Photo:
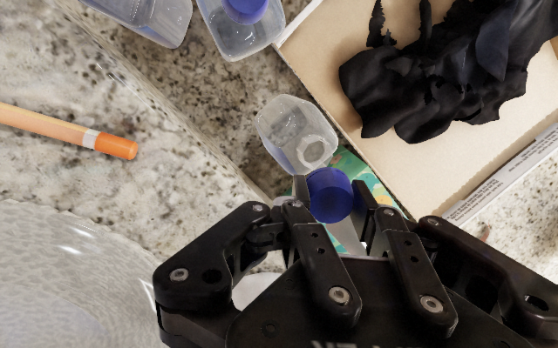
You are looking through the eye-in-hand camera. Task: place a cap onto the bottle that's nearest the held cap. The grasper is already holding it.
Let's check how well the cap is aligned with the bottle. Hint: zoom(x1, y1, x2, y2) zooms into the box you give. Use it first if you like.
zoom(260, 130, 360, 230)
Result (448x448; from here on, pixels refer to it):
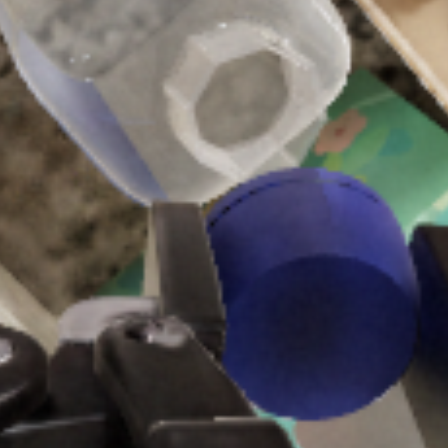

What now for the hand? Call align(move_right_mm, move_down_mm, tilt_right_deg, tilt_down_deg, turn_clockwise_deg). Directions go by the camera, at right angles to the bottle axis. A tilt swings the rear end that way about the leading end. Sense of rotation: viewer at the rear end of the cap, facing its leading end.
align(5.6, -12.1, 10, -5, 0)

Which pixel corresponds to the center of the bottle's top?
(256, 113)

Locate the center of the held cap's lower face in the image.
(295, 263)

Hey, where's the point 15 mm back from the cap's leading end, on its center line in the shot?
(311, 315)

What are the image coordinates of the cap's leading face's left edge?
(186, 261)

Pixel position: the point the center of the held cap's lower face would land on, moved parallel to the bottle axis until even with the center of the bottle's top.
(222, 181)

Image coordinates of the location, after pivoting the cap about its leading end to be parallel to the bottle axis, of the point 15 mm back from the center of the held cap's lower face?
(331, 305)

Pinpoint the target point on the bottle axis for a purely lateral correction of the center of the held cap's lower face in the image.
(337, 183)
